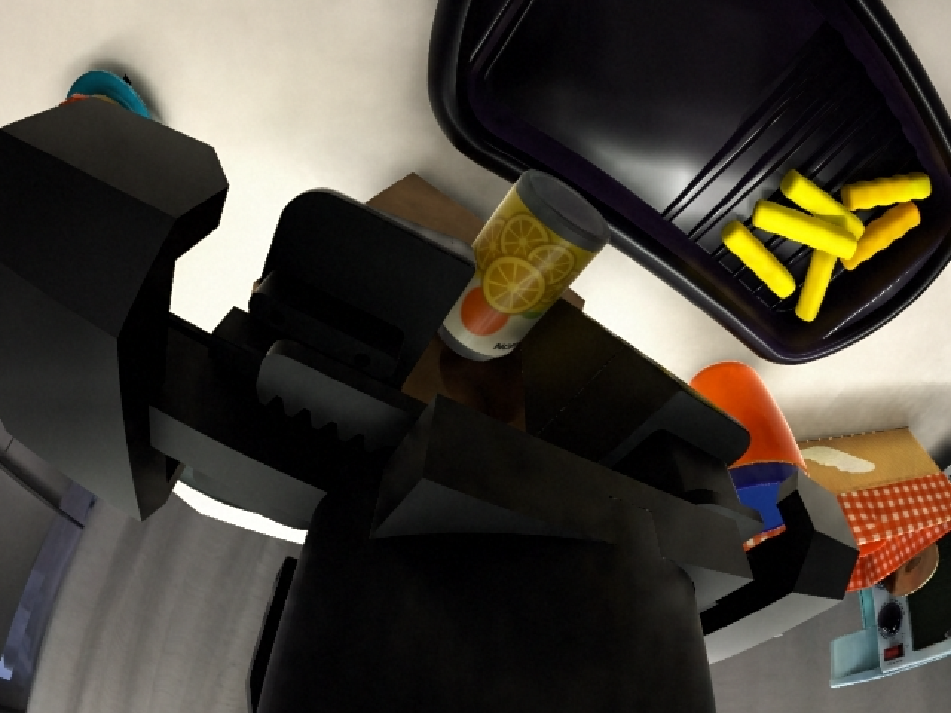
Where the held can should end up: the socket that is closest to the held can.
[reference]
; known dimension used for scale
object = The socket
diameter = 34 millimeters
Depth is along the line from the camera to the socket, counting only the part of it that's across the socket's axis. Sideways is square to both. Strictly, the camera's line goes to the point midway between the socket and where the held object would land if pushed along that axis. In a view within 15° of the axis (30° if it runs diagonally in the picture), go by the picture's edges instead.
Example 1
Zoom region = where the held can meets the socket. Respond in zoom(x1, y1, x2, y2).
zoom(370, 140, 720, 490)
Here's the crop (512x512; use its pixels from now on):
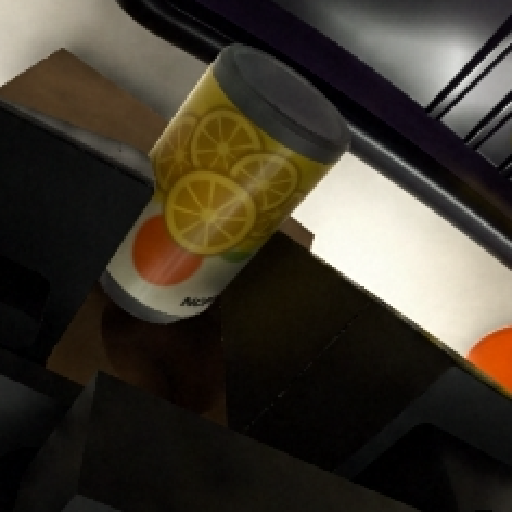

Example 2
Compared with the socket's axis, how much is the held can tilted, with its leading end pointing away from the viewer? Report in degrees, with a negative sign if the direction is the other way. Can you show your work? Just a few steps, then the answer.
If it were straight, the held can would be seen about 48° from end-on
It's seen about 53° from end-on
Its tail end leans 53 - 48 = 5° away from the viewer, so its leading end points toward the viewer
Answer: -5

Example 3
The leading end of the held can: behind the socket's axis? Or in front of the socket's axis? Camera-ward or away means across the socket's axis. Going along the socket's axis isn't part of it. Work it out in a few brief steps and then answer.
Leading end at (142, 280), socket at (170, 345)
Gap along the axis ≈ 7.2 mm
Pushed straight in, it lands at (127, 299)
Its miss has a component of 5.7 px away from the viewer
Scale that way ≈ 3.18 px/mm
Offset = 5.7 / 3.18 = 1.8 mm
Answer: behind

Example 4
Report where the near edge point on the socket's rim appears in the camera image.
(132, 391)

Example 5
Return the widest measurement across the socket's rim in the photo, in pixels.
152 px

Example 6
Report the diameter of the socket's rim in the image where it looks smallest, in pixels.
109 px

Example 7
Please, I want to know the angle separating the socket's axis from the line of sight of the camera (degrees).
45°

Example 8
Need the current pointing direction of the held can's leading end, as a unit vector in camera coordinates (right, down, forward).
[-0.50, 0.59, 0.63]

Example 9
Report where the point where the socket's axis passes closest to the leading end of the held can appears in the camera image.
(187, 329)

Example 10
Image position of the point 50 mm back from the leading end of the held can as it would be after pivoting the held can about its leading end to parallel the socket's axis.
(281, 114)
